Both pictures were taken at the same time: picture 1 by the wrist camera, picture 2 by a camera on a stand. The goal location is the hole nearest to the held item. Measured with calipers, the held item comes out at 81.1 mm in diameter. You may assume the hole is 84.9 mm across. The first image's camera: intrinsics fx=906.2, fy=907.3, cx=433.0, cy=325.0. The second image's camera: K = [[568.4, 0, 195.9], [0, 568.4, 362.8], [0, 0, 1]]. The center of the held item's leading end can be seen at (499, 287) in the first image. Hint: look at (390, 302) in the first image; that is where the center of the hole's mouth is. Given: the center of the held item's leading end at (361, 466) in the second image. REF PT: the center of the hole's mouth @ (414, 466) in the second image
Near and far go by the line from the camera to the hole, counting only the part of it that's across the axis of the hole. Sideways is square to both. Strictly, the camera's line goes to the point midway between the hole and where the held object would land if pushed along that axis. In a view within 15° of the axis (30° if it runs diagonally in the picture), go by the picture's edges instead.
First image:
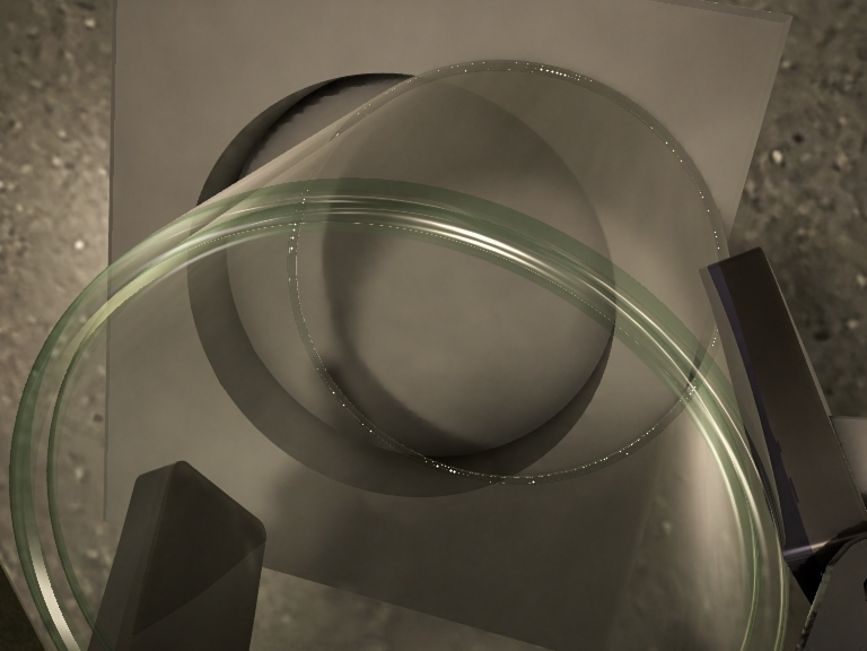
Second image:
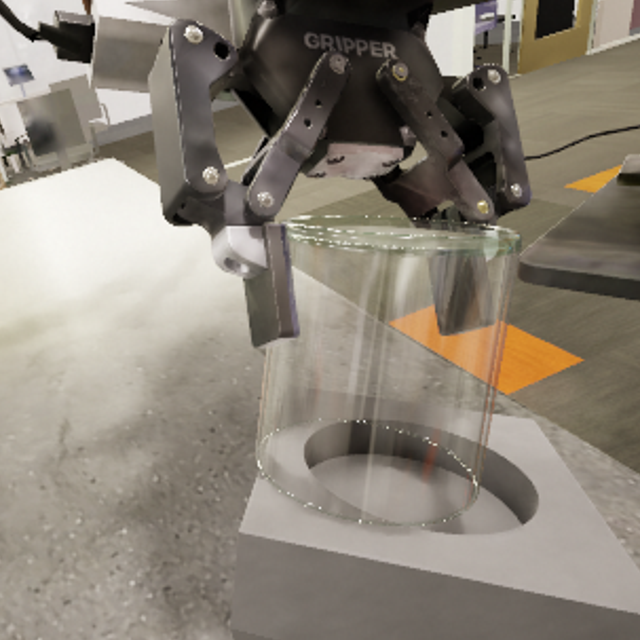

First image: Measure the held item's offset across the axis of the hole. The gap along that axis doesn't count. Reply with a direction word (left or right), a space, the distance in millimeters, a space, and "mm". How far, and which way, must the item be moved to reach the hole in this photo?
left 21.1 mm
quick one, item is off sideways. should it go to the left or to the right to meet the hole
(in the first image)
to the left
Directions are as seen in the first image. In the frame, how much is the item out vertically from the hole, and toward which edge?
4.7 mm, toward the top edge
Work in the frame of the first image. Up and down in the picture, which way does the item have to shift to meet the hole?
Down
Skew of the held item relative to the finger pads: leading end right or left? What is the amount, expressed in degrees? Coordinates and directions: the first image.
left, 0.9°
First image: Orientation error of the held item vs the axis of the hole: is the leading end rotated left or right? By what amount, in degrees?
left, 1.2°
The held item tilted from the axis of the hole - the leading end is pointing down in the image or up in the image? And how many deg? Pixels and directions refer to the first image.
up, 0.9°
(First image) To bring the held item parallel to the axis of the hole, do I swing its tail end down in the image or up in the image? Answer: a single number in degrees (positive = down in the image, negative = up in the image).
-0.9
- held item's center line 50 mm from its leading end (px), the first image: (446, 404)
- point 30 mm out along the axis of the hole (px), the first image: (339, 360)
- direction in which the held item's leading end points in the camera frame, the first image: [0.21, -0.35, 0.91]
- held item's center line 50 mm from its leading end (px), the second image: (379, 340)
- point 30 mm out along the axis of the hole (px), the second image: (429, 395)
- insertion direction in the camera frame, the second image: [-0.05, 0.94, 0.34]
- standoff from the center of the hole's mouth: 0.7 mm
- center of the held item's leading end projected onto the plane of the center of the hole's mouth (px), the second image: (361, 467)
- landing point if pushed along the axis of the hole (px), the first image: (499, 286)
